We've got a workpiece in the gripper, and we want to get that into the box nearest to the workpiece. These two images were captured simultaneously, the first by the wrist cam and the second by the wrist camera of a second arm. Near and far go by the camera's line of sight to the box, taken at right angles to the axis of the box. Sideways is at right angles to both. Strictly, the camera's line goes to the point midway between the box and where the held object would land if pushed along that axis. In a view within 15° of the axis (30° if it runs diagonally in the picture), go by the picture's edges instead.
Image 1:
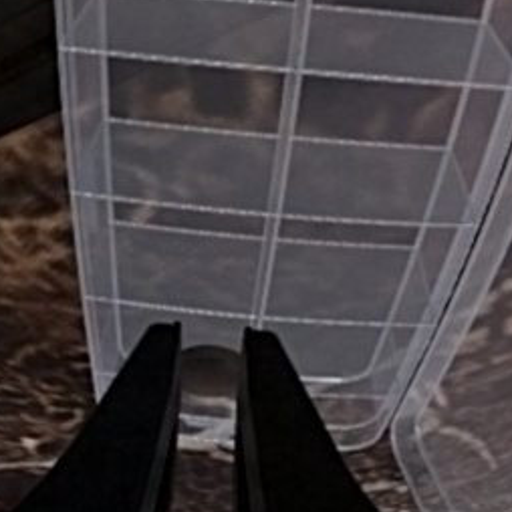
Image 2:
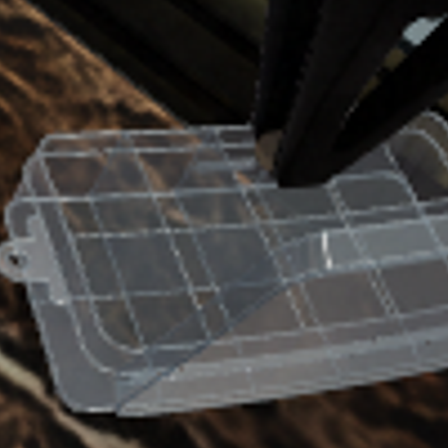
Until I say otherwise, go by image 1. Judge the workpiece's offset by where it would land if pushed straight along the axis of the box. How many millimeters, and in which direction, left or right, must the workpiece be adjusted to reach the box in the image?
8 mm, left
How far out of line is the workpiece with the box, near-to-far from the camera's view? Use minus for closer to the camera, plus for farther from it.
+10 mm
